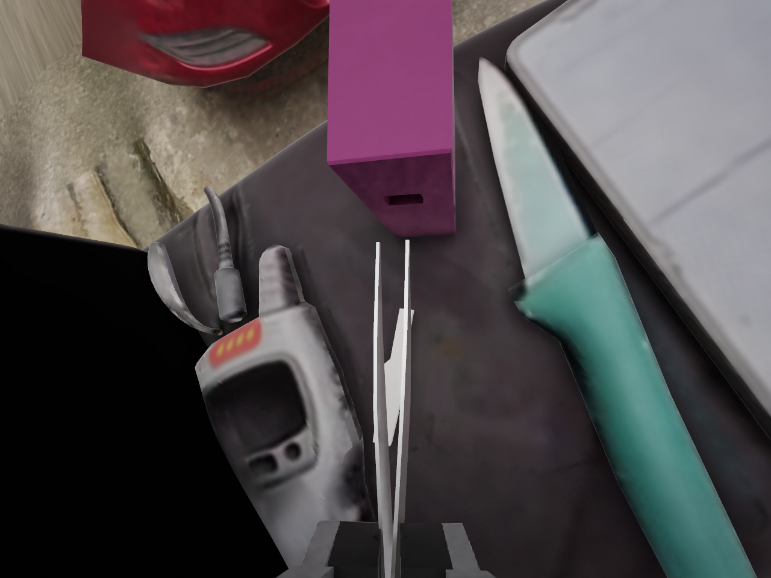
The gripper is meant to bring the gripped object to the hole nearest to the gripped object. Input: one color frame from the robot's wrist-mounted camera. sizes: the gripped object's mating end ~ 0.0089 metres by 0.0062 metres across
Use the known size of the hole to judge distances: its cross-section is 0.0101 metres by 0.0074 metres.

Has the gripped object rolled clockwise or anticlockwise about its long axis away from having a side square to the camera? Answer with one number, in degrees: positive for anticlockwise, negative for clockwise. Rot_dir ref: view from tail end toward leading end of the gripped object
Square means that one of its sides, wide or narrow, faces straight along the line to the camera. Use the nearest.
14

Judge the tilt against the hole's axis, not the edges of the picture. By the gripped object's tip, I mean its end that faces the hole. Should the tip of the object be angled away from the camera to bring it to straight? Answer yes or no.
no

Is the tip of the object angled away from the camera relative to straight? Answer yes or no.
yes

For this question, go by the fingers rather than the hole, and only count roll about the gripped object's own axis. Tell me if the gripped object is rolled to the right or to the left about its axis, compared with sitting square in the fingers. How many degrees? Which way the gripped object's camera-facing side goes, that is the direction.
left, 13°

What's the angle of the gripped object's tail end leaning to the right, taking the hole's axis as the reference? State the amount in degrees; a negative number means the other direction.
0

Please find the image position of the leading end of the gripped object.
(392, 241)

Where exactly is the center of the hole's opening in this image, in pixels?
(403, 199)

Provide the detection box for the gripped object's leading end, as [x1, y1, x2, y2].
[376, 239, 409, 243]

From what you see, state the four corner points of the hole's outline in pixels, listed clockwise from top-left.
(381, 196), (421, 193), (424, 203), (388, 205)

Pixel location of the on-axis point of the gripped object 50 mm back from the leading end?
(392, 441)

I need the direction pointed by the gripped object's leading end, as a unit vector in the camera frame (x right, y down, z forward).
[0.00, -0.99, 0.16]

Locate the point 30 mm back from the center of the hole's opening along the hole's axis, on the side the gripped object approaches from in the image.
(403, 315)

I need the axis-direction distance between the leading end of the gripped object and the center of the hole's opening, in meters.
0.011 m

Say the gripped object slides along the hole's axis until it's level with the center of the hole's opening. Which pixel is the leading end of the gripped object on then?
(393, 202)

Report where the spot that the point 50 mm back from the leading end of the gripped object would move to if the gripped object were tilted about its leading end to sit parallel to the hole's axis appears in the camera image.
(391, 433)
